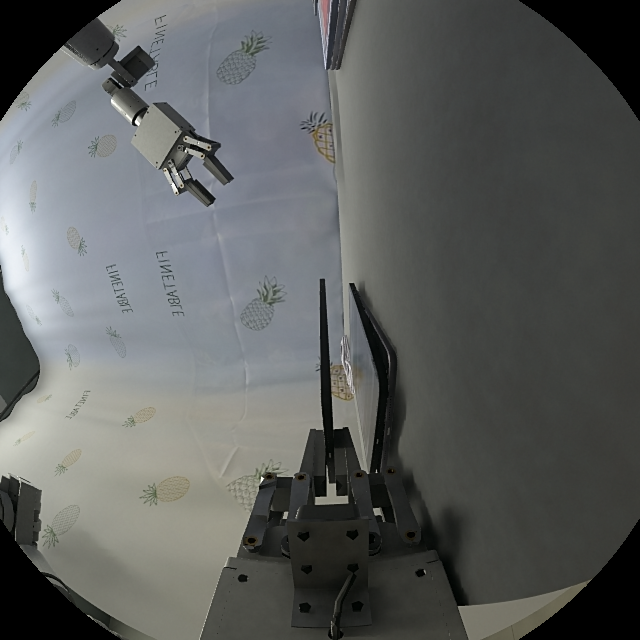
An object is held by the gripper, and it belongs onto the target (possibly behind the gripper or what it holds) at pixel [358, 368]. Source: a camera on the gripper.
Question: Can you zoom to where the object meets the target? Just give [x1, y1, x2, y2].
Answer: [120, 250, 500, 630]
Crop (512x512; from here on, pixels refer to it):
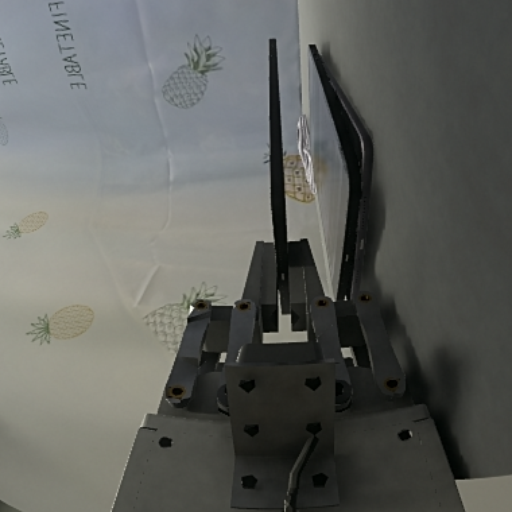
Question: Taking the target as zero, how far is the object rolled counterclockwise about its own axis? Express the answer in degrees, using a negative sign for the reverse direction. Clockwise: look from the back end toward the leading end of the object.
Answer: -3
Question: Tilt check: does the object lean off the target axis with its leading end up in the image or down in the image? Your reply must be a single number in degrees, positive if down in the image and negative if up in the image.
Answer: 1
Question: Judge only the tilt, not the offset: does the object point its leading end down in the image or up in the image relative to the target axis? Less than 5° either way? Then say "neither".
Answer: neither
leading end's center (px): (283, 163)
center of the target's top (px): (322, 160)
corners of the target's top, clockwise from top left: (307, 40), (350, 177), (335, 307), (310, 152)
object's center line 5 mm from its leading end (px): (276, 164)
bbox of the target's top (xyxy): [307, 40, 350, 307]
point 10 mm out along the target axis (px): (309, 161)
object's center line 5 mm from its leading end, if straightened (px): (276, 164)
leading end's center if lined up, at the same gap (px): (283, 163)
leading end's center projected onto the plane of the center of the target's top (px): (324, 160)
